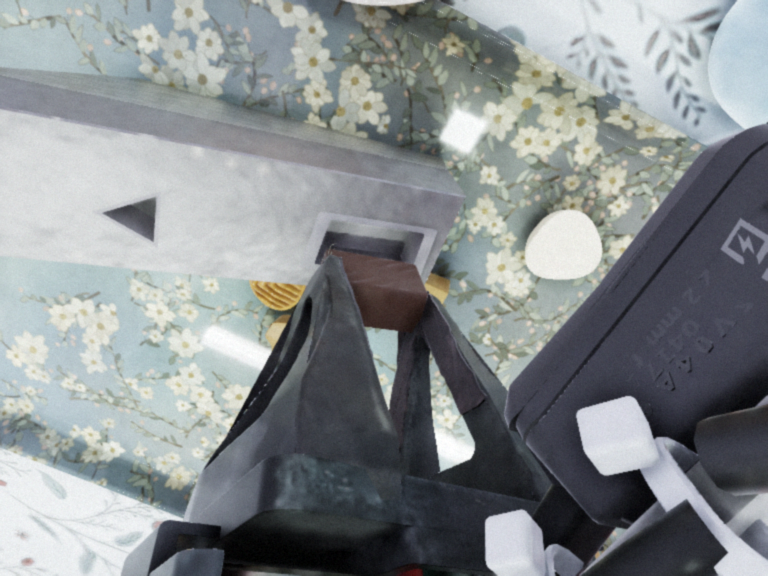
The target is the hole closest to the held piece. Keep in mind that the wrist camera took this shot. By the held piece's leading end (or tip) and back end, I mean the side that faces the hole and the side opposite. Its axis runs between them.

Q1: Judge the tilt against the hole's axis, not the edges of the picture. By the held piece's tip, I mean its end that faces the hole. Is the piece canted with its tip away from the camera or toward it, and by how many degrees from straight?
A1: Tip away from the camera, 7°
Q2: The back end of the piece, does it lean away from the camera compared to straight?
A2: No
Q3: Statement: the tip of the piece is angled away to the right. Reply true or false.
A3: true
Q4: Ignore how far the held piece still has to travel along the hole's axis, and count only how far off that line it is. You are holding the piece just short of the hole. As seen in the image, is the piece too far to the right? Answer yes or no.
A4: No
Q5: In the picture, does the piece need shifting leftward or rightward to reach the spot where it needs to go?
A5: It needs shifting rightward.
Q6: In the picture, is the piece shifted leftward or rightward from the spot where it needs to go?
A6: It's shifted leftward.
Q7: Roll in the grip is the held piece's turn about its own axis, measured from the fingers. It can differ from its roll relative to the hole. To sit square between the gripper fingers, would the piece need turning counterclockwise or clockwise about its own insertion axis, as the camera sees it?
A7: Clockwise
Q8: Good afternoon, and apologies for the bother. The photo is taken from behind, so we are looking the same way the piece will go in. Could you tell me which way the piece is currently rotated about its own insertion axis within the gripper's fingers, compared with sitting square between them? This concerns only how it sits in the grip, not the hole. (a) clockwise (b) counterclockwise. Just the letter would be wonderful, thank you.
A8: b
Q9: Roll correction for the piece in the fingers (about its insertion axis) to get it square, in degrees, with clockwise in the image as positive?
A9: 14°
